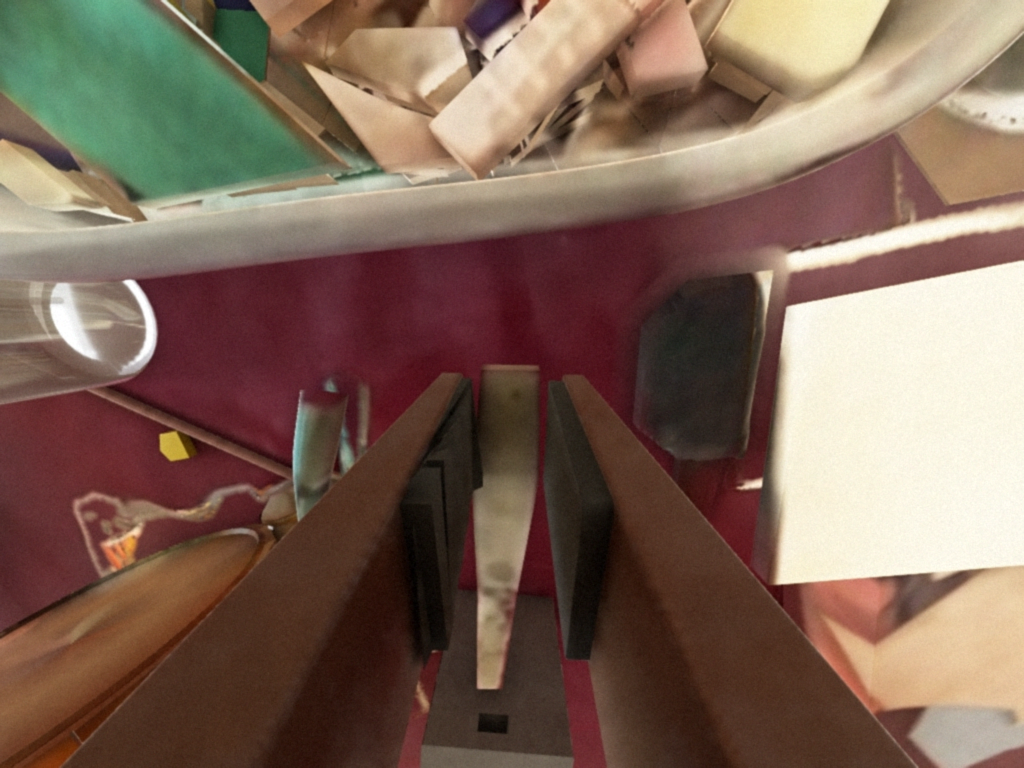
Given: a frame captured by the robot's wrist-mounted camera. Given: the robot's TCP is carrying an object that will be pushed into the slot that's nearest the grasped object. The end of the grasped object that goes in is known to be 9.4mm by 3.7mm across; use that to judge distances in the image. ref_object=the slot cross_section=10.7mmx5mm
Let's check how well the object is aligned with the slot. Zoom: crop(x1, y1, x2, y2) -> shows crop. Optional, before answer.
crop(430, 588, 610, 768)
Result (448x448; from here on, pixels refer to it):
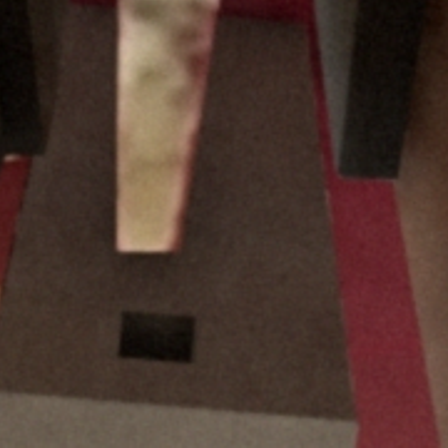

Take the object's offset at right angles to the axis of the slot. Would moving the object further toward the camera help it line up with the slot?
Yes

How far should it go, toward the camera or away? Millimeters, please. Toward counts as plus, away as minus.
+2.6 mm

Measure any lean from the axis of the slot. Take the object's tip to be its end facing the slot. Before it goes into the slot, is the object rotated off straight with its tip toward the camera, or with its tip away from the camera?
It's rotated with its tip away from the camera.

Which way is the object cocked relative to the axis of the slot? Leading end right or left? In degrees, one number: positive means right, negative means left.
1
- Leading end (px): (149, 234)
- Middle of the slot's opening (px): (157, 336)
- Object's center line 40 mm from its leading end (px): (161, 41)
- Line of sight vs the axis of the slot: 29°
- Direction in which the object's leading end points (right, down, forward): [-0.06, 0.94, 0.35]
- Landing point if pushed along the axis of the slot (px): (141, 310)
